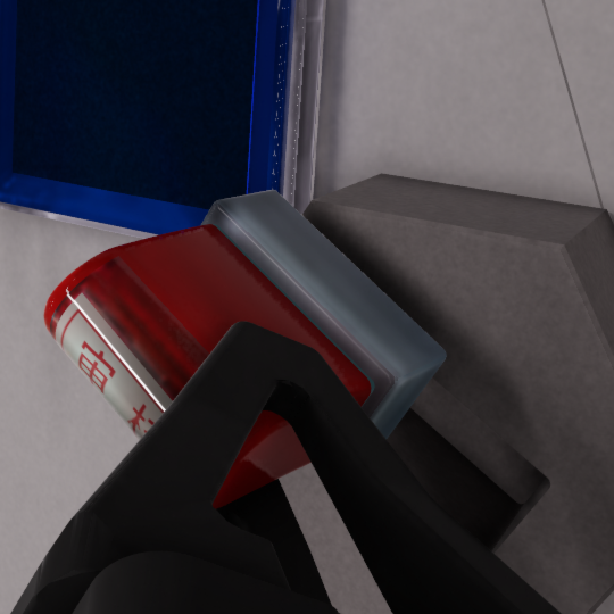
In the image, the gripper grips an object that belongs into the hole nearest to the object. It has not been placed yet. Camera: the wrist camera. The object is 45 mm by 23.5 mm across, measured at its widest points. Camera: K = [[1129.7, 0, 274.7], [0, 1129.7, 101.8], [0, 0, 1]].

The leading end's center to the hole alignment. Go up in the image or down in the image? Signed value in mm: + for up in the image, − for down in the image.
-26
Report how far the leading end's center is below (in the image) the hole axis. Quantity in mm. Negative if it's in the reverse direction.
-26
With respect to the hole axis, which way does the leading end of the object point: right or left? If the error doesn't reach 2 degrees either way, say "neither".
right
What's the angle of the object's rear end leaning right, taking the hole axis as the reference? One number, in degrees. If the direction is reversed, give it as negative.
-7
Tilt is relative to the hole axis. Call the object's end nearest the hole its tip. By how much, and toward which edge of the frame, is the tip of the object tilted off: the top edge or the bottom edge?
2° toward the bottom edge
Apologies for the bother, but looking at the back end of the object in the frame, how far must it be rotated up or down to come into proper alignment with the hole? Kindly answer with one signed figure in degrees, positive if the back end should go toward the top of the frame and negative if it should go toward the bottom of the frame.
-2°
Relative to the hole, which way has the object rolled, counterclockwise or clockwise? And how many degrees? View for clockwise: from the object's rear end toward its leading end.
0 degrees
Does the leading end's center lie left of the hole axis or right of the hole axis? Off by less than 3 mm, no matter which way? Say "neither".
left
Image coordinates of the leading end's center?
[325, 313]
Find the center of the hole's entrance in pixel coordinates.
[411, 441]
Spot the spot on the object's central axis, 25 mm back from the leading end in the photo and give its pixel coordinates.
[243, 344]
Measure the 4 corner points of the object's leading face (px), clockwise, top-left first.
[272, 186], [450, 353], [380, 448], [216, 279]
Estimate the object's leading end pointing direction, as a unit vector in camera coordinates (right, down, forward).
[0.58, -0.05, 0.82]
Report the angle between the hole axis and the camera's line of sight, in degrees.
30
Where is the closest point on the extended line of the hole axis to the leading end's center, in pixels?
[387, 464]
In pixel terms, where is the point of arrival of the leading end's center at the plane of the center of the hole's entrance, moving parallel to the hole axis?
[352, 297]
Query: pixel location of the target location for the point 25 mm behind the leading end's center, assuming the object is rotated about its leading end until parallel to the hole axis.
[259, 353]
